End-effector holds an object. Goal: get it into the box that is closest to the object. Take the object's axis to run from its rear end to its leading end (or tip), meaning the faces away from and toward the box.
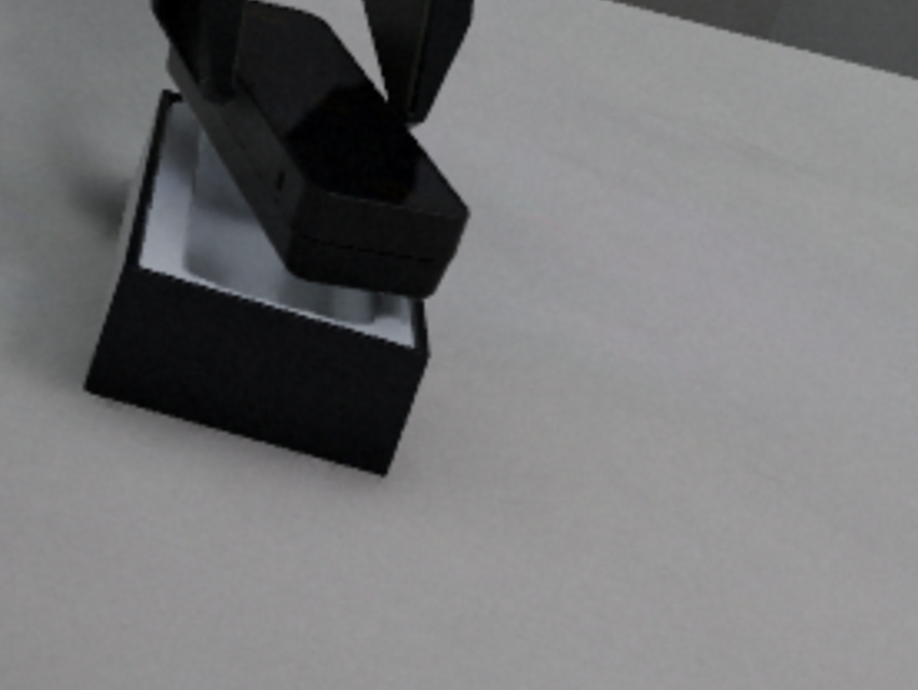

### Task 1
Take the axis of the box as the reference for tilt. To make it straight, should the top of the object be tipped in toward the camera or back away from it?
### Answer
It should be tipped 4 degrees back away from the camera.
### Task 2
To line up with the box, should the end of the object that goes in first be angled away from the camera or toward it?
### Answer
toward
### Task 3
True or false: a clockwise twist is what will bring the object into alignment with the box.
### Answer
True
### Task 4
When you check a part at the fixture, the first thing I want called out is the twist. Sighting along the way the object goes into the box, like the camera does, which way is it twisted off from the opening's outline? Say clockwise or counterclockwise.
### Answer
counterclockwise
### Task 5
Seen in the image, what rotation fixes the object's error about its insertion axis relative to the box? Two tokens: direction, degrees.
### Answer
clockwise 18
